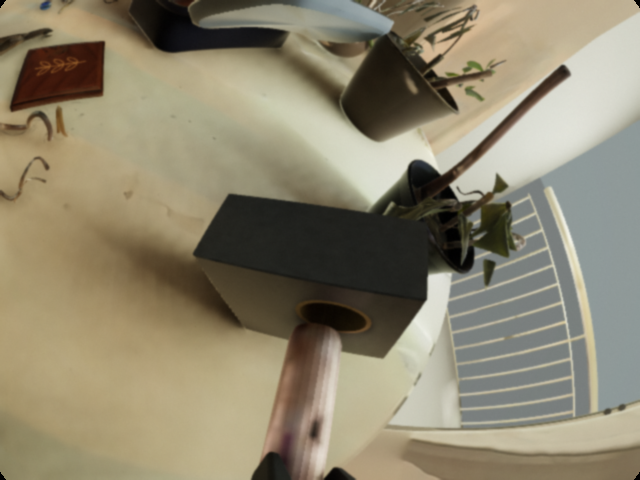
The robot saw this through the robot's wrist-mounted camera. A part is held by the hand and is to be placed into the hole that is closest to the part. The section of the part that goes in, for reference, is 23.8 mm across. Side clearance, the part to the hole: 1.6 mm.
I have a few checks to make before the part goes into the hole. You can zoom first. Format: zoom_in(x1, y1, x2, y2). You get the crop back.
zoom_in(160, 180, 460, 480)
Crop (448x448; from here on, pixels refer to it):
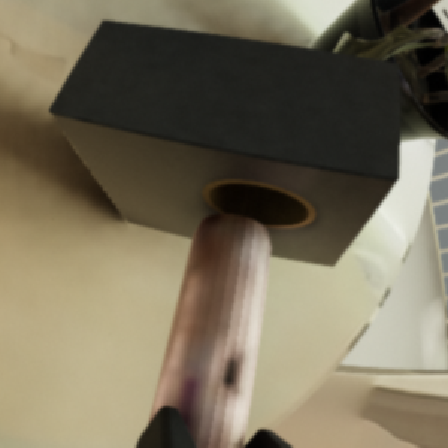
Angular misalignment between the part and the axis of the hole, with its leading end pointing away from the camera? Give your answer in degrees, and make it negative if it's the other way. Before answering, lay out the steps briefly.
If it were straight, the part would be seen about 73° from end-on
It's seen about 64° from end-on
Its tail end leans 73 - 64 = 9° toward the camera, so its leading end points away from the camera
Answer: 9
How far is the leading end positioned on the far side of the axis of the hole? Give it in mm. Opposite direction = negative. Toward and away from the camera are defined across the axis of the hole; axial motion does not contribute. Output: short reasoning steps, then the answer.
Leading end at (234, 229), hole at (258, 206)
Gap along the axis ≈ 1.7 mm
Pushed straight in, it lands at (235, 224)
Its miss has a component of 21.9 px away from the camera
Scale that way ≈ 1.18 px/mm
Offset = 21.9 / 1.18 = 18.6 mm
Answer: 18.6
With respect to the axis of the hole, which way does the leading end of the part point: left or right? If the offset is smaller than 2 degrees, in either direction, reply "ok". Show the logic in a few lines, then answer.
Leading end at (234, 229)
50 mm back along its center line: (204, 394)
If it were straight, that would be at (190, 390)
The difference has a component of 13.9 px right
At about 3.86 px/mm, that's 13.9 / 3.86 = 3.6 mm
Its tail end leans asin(3.6 / 50) = 4° that way, so its leading end points left
Answer: left
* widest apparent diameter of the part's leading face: 70 px
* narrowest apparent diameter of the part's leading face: 30 px
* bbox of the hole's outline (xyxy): [208, 183, 308, 226]
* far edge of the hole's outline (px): (253, 222)
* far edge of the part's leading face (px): (231, 243)
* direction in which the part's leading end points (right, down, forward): [0.15, -0.69, 0.71]
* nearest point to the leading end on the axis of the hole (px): (256, 213)
